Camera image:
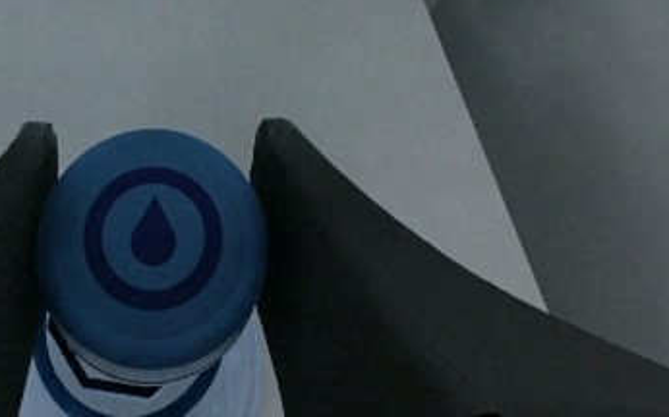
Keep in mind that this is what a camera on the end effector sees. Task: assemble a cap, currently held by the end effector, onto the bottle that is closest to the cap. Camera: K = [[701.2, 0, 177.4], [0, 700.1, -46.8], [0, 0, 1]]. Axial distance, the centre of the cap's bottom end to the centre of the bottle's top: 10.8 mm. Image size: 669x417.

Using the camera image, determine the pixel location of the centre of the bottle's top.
(129, 303)

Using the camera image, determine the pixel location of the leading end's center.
(151, 261)

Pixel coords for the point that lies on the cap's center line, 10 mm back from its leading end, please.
(152, 241)

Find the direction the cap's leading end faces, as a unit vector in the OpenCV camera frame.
[-0.05, 0.61, 0.79]

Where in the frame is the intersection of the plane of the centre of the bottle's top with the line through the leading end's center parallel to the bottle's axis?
(149, 278)

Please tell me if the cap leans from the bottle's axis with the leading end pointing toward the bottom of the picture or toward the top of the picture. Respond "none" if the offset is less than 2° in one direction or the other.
none

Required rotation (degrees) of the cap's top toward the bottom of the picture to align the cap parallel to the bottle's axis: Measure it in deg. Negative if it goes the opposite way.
1

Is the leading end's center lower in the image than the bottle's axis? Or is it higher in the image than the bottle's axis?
higher

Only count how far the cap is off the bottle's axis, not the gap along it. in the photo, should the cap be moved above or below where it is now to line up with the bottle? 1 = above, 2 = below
2
